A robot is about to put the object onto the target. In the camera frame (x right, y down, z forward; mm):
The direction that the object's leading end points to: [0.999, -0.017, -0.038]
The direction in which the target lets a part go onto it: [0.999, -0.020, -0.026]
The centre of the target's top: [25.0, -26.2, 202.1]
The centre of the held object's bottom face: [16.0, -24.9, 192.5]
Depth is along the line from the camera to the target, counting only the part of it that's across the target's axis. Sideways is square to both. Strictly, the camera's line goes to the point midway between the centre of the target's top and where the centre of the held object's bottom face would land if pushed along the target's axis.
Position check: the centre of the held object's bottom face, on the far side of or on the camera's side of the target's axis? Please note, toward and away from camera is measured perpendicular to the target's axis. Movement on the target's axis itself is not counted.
Camera's side

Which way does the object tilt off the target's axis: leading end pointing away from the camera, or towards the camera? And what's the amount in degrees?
1° towards

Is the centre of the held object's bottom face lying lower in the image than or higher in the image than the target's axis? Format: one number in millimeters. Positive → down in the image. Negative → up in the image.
-0.1
